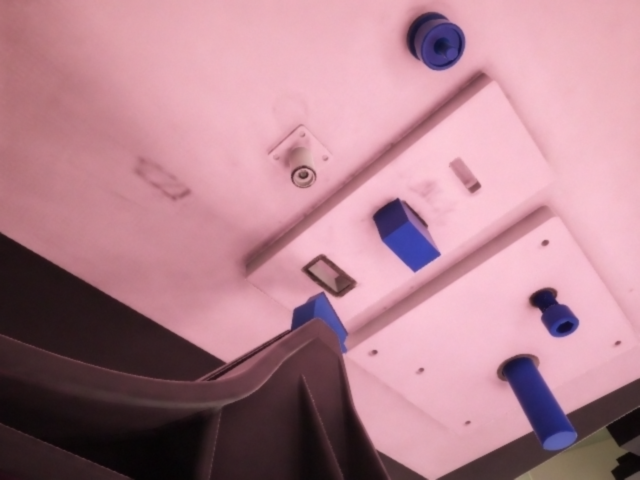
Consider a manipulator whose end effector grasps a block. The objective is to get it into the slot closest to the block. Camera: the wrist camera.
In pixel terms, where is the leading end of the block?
[328, 315]

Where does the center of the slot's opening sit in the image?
[329, 277]

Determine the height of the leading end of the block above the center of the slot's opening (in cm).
2.32 cm

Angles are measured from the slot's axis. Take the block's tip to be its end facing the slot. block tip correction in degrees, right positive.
-18

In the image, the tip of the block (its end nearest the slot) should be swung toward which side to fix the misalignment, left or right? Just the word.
left

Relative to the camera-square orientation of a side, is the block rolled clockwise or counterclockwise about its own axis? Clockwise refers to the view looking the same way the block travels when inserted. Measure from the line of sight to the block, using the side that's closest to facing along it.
clockwise

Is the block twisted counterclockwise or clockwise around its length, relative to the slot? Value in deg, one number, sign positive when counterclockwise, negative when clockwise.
-9

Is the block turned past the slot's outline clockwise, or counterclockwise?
clockwise

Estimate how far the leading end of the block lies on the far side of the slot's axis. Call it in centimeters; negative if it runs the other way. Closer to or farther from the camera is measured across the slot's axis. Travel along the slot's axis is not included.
-0.18

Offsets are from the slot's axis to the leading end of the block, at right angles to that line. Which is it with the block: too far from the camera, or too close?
Too close to the camera, 1.8 mm.

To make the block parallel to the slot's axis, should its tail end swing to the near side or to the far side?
far side
